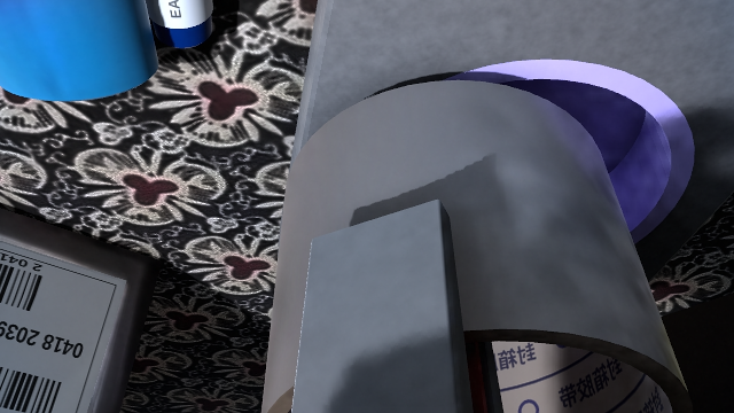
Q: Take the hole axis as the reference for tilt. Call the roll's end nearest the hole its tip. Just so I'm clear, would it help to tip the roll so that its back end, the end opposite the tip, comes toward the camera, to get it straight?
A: No
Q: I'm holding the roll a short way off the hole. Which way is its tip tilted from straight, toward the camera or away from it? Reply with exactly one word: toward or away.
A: away
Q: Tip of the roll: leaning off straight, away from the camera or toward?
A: Away
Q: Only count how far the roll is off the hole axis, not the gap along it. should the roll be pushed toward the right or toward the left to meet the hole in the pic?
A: toward the right
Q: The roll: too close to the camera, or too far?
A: Too close
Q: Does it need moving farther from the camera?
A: Yes.
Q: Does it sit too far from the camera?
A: No.
